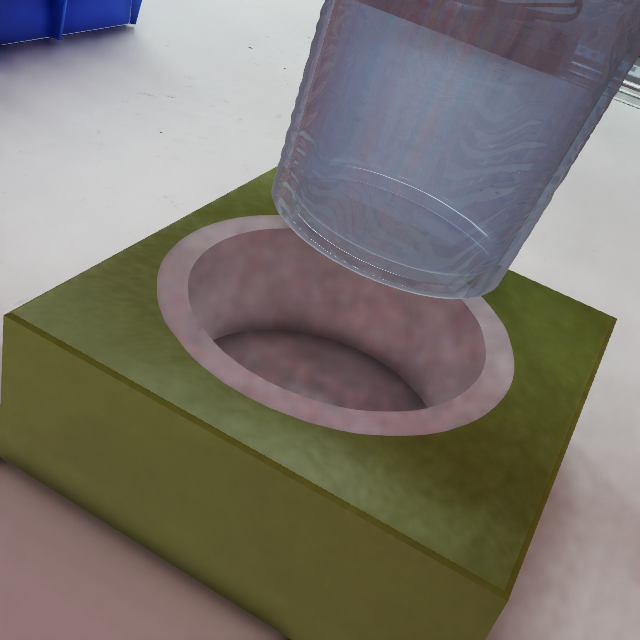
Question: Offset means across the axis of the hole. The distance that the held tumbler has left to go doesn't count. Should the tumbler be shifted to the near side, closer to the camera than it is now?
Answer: Yes
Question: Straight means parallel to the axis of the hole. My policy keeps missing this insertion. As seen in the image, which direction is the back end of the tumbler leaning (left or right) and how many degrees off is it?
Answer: Right, 5 degrees
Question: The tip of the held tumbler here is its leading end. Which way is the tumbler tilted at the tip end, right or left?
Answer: Left
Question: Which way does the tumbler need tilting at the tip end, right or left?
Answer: Right
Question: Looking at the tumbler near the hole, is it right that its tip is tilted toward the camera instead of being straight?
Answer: Yes
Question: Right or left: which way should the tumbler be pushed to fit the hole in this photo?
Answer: It should be pushed to the left.
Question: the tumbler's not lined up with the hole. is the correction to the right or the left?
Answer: to the left
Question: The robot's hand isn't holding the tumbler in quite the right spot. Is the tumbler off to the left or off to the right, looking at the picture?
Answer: It's off to the right.
